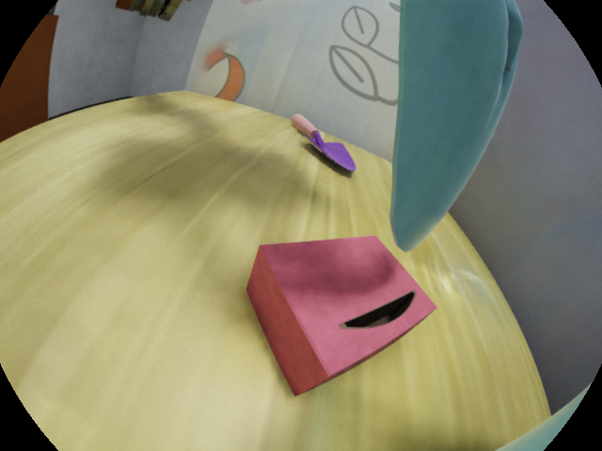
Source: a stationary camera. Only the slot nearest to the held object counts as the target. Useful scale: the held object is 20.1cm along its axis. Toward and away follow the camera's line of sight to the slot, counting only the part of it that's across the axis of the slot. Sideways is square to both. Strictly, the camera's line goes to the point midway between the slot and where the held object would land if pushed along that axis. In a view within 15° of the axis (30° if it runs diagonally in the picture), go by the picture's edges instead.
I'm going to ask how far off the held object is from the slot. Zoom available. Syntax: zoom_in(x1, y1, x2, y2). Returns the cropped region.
zoom_in(240, 80, 580, 420)
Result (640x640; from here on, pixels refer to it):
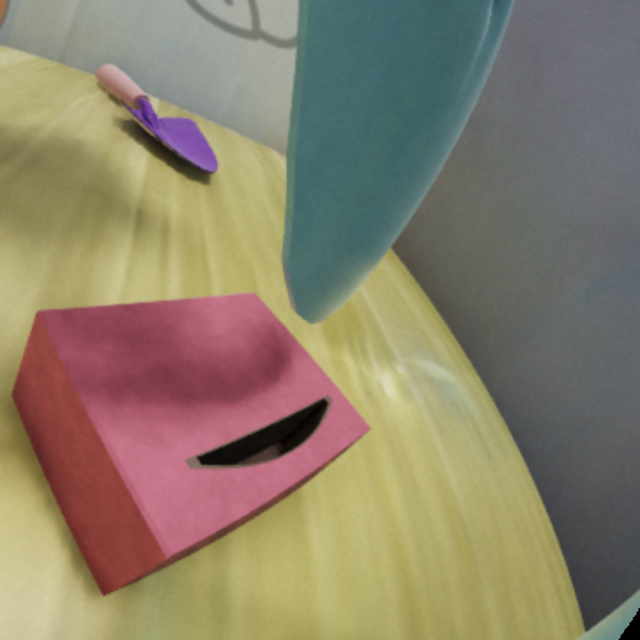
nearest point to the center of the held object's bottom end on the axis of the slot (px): (351, 365)
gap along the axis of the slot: 20.1 mm

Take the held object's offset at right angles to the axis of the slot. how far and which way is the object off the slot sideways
9.7 mm left
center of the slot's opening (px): (282, 436)
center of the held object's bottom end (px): (315, 320)

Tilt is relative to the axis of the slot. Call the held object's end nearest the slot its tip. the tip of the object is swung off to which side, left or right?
right
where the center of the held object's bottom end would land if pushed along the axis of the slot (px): (255, 394)
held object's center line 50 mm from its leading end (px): (452, 43)

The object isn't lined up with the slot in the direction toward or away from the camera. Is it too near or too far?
Too far

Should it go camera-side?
Yes.
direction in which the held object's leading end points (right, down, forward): [-0.27, 0.81, 0.52]
